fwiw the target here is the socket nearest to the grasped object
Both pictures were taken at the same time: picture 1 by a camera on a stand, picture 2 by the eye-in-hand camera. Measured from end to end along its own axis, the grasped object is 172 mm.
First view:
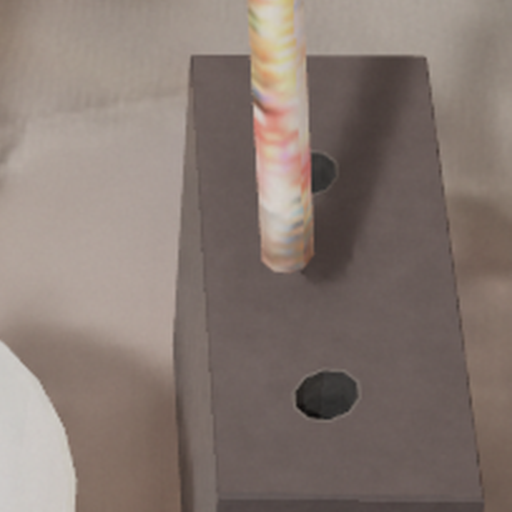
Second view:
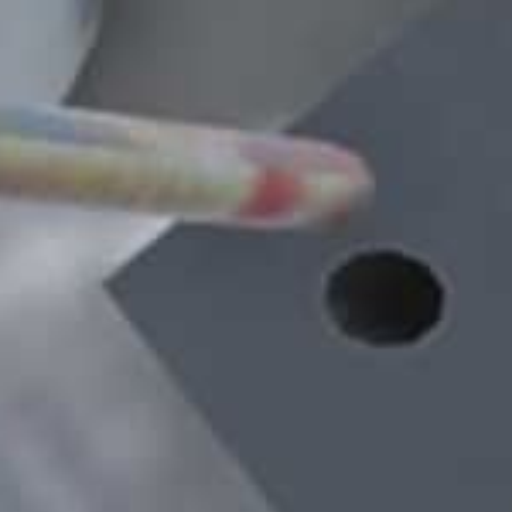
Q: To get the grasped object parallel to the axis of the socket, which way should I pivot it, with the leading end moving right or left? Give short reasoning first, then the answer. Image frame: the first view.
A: Leading end at (287, 256)
20 mm back along its center line: (280, 107)
If it were straight, that would be at (302, 95)
The difference has a component of 19.9 px left
At about 11.75 px/mm, that's 19.9 / 11.75 = 1.7 mm
Its rear end leans asin(1.7 / 20) = 5° that way, so its leading end points right
=> Left

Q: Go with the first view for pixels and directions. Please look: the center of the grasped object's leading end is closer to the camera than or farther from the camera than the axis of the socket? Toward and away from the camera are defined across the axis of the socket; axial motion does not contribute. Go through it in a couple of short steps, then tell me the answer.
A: The first view: leading end at (287, 256), socket at (326, 395)
The second view: leading end at (325, 187), socket at (384, 298)
Let g be the gap along the axis, d the offset away from the first view's camera, and s the offset to the right in the first view
s ≈ -4.6 mm
In the first view it looks 12.1 mm out along the axis: 0.68 g + 0.73 d + 0.01 s = 12.1
In the second view it looks 2.5 mm out along the axis: 0.24 g - 0.86 d - 0.45 s = 2.5
Solving: g = 14.2 mm, d = 3.5 mm
=> Farther

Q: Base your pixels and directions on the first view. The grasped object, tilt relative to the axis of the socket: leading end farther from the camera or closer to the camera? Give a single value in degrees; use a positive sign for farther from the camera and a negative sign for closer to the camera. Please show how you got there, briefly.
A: Leading end at (287, 256)
20 mm back along its center line: (280, 107)
If it were straight, that would be at (302, 95)
The difference has a component of 13.4 px closer to the camera
At about 7.79 px/mm, that's 13.4 / 7.79 = 1.7 mm
Its rear end leans asin(1.7 / 20) = 5° that way, so its leading end points farther from the camera
=> +5
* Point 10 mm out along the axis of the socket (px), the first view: (334, 320)
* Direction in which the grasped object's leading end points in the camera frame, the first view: [0.17, 0.68, 0.71]
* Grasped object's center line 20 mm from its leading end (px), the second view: (168, 170)
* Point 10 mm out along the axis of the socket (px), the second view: (337, 300)
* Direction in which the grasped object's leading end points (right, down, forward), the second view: [0.53, 0.17, 0.83]
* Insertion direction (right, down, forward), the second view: [0.43, 0.15, 0.89]
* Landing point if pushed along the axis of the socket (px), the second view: (392, 190)
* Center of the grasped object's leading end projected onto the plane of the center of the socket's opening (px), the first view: (278, 362)

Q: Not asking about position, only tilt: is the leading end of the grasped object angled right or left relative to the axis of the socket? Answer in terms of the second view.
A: Right

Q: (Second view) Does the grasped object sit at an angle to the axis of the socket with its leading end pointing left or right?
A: Right
